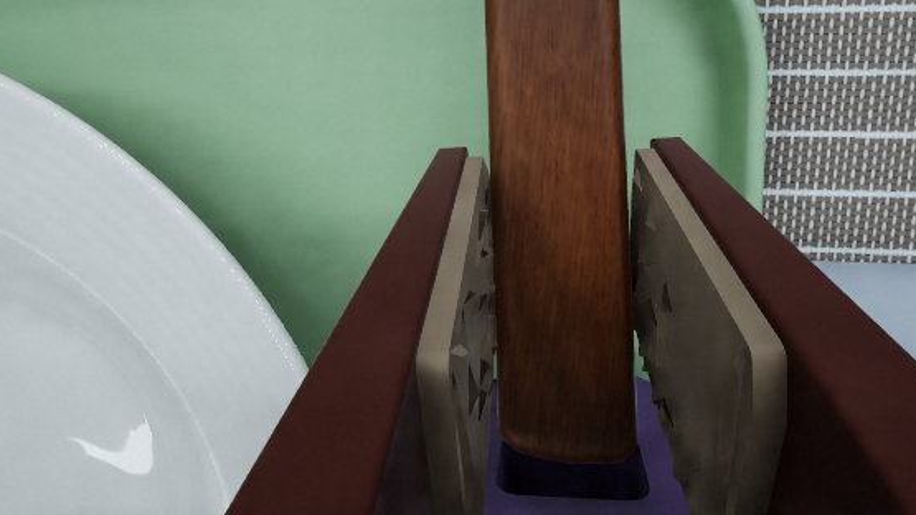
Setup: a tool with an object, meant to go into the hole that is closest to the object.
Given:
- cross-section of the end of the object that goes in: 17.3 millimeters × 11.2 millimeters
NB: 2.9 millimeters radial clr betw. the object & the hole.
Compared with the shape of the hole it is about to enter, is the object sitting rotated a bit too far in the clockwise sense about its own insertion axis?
Yes

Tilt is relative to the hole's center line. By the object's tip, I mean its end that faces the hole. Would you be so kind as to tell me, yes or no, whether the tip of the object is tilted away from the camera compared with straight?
No

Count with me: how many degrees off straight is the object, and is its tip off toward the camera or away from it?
2 degrees, toward the camera.

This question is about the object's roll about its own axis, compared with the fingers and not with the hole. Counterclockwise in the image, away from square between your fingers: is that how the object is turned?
No

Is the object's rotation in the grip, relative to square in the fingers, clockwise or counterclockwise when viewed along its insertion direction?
Clockwise

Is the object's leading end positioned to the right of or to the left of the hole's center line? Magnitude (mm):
right, 0.1 mm

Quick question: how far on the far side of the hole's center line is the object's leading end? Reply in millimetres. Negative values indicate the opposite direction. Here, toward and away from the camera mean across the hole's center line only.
-15.7

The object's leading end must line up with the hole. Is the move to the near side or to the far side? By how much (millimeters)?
far side, 15.7 mm

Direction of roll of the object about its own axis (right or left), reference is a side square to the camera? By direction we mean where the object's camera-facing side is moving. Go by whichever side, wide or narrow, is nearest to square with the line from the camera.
left

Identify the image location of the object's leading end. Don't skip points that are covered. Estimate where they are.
x=570, y=447

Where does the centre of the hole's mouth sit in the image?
x=570, y=463

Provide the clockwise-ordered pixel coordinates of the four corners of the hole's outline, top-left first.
x=504, y=431, x=640, y=436, x=652, y=502, x=489, y=493

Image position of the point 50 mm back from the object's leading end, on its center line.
x=556, y=43

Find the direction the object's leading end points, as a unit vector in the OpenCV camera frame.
[0.05, 0.99, 0.14]

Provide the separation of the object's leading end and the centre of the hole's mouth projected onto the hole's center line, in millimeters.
12.2 mm

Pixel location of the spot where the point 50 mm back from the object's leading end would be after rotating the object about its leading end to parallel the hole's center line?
x=560, y=41
